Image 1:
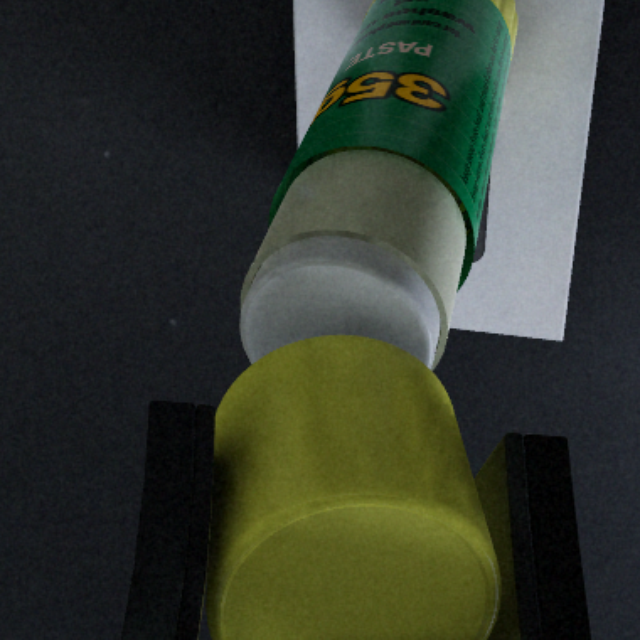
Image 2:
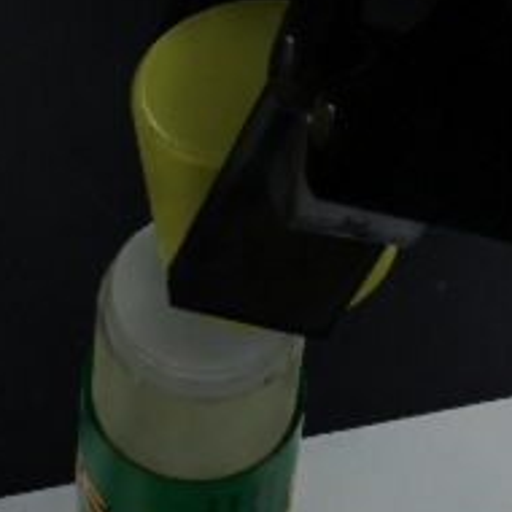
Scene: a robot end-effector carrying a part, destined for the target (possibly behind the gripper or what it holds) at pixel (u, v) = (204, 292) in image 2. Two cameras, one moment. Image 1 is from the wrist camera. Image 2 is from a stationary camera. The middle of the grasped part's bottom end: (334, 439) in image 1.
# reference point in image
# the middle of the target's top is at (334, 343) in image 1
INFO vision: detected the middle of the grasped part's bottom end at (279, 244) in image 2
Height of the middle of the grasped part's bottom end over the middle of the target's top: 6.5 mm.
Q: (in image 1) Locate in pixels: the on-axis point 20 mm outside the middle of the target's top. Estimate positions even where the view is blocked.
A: (296, 454)
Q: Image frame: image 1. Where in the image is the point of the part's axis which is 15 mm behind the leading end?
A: (344, 520)
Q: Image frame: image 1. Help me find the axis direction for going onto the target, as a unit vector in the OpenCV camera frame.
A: [0.19, -0.53, 0.83]
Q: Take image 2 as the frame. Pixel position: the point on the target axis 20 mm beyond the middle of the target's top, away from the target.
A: (212, 212)
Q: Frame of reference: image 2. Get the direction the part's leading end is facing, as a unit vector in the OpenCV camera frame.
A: [0.12, 0.67, 0.73]
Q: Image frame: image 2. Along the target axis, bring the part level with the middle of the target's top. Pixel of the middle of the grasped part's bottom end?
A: (276, 269)
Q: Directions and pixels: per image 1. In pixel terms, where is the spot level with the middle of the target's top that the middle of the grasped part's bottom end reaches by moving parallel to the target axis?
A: (344, 405)
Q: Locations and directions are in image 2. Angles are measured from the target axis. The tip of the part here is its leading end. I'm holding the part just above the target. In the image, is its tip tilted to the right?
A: Yes
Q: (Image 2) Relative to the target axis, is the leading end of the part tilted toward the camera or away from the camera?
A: toward
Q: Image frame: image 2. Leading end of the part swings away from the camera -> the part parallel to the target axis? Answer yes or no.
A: yes
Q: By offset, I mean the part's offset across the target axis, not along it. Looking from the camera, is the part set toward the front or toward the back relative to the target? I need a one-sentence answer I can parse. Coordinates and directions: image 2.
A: It is set toward the back.
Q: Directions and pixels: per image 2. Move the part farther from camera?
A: No
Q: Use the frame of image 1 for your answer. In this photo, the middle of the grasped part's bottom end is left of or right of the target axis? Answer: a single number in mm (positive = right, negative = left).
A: +3.7
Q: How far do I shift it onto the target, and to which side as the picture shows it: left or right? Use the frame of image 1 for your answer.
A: 3.7 mm to the left
